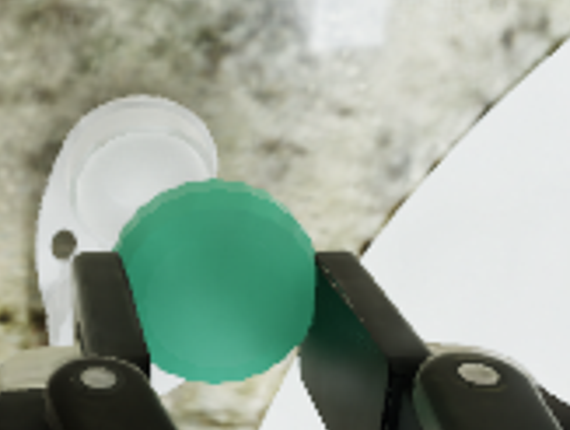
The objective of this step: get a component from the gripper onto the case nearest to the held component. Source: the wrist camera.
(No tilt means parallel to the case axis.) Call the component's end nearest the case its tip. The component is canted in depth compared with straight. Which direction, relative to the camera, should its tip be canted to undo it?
Toward the camera
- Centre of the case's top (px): (143, 191)
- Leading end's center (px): (210, 274)
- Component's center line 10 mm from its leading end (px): (218, 301)
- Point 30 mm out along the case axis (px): (169, 284)
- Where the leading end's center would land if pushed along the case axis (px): (178, 182)
